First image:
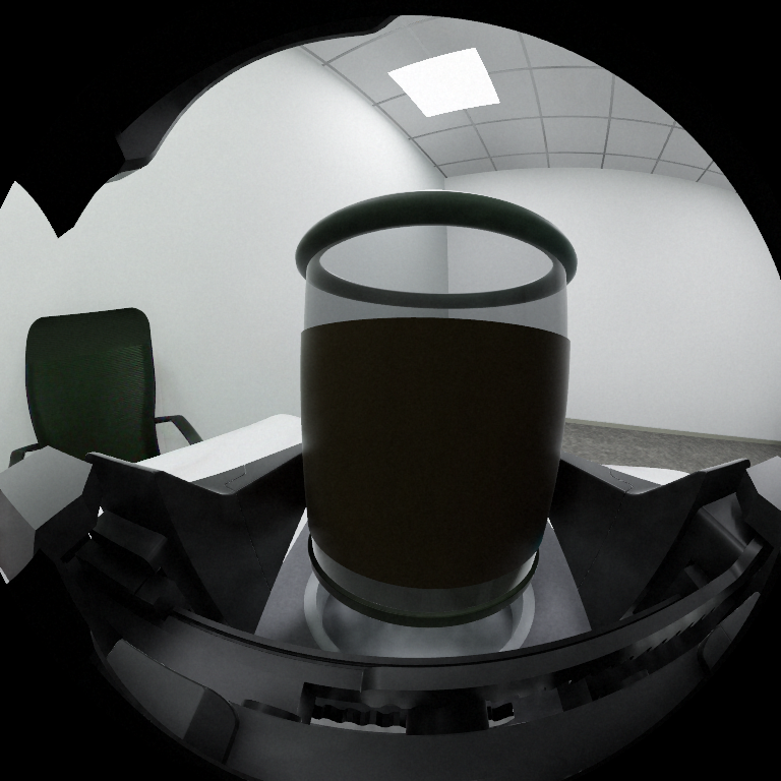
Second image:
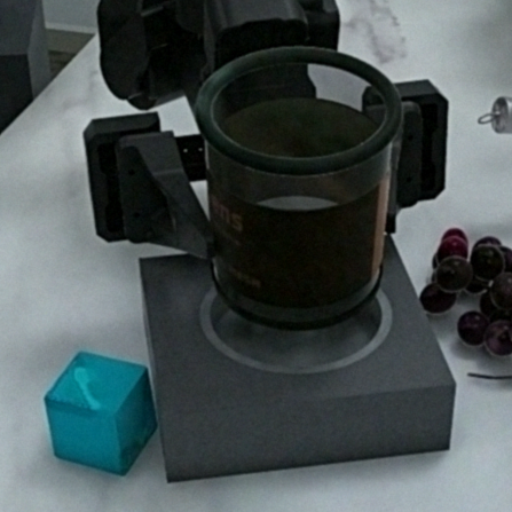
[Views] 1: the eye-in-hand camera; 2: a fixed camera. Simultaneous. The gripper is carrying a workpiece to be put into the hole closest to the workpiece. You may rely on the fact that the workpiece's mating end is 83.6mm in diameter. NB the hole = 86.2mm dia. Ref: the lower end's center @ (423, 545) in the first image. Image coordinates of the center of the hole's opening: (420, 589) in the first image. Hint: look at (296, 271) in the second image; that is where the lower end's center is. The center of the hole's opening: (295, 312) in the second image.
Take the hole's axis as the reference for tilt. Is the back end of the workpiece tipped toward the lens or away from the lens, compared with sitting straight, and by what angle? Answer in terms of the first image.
Away from the lens, 8°

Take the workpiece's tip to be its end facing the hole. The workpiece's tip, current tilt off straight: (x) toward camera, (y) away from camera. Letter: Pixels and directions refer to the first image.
x

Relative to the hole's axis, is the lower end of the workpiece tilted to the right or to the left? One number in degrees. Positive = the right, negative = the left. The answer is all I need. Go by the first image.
-1
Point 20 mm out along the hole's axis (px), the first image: (423, 556)
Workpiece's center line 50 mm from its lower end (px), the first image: (433, 413)
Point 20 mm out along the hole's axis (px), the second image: (296, 279)
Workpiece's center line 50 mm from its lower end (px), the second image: (297, 191)
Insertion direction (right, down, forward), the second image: [0.01, 0.80, 0.60]
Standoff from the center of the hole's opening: 25 mm
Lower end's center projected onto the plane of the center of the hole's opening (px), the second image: (296, 312)
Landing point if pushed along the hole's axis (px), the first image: (420, 588)
